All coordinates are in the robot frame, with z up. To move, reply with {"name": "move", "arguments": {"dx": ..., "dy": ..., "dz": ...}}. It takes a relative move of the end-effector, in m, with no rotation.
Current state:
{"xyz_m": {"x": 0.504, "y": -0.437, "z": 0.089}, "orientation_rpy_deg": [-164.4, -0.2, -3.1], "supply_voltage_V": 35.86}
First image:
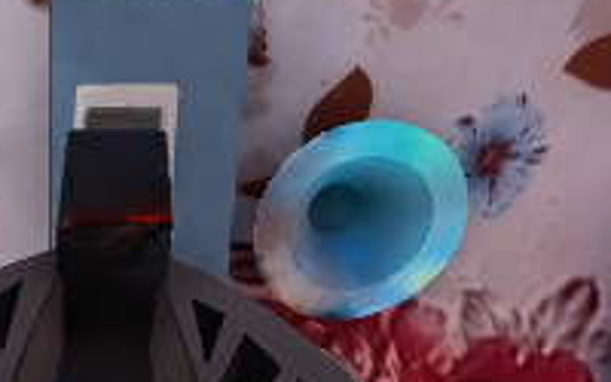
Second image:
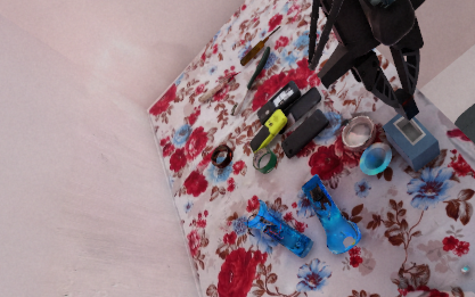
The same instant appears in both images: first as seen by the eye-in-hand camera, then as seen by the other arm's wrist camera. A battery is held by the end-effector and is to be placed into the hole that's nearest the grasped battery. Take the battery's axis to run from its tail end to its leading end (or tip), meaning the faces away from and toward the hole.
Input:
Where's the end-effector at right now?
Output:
{"x": 0.504, "y": -0.437, "z": 0.089}
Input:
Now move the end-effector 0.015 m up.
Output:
{"name": "move", "arguments": {"dx": 0.000, "dy": 0.000, "dz": 0.015}}
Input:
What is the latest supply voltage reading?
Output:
35.86 V
